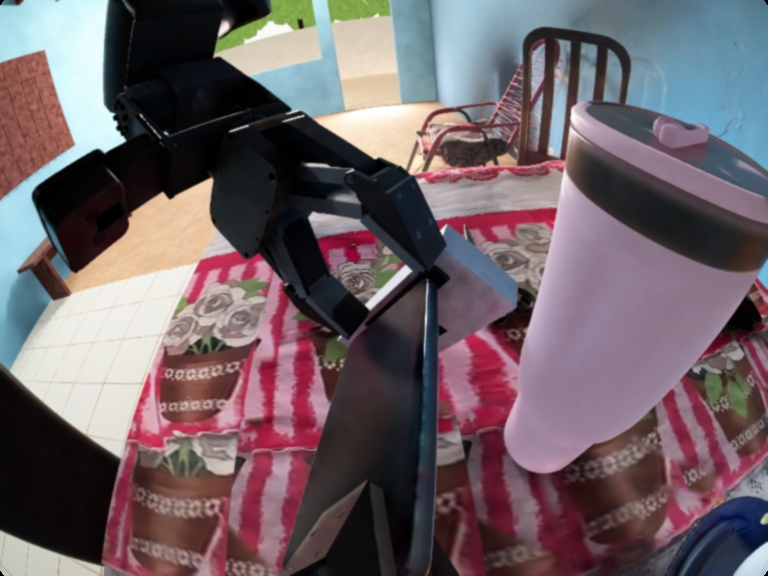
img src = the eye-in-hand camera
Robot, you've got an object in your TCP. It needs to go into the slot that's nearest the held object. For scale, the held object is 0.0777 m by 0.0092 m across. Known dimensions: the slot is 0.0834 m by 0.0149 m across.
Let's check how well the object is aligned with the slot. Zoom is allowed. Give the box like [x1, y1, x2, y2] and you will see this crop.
[160, 186, 550, 576]
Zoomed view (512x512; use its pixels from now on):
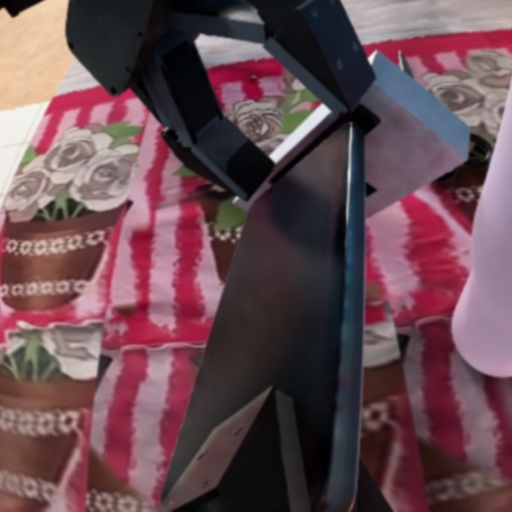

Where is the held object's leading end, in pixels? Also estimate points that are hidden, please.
[302, 167]

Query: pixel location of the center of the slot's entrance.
[317, 156]

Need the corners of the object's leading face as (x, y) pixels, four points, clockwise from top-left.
[254, 199], [346, 120], [358, 131], [266, 207]

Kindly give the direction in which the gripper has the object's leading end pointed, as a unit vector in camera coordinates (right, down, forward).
[0.13, -0.51, 0.85]

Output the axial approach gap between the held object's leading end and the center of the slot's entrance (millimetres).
12.5

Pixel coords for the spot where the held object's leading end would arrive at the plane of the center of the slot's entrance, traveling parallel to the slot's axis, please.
[311, 150]

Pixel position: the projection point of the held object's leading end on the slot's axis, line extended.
[310, 173]

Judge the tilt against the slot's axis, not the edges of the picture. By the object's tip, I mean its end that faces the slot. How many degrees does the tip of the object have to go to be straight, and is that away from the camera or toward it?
17°, toward the camera

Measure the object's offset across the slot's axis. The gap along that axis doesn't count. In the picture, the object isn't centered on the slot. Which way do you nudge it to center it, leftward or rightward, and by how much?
Rightward, 4.5 mm

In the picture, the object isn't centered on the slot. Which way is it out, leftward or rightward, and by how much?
Leftward, 4.5 mm

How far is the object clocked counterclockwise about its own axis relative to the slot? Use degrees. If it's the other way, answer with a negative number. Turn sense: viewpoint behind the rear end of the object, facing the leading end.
-7

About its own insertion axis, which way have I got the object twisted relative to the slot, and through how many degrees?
Clockwise, through 7 degrees.

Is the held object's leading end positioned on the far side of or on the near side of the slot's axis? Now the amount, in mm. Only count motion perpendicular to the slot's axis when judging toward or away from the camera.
2.0 mm to the near side

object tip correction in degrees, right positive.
8

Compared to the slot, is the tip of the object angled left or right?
Left.

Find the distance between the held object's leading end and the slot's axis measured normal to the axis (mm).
4.9
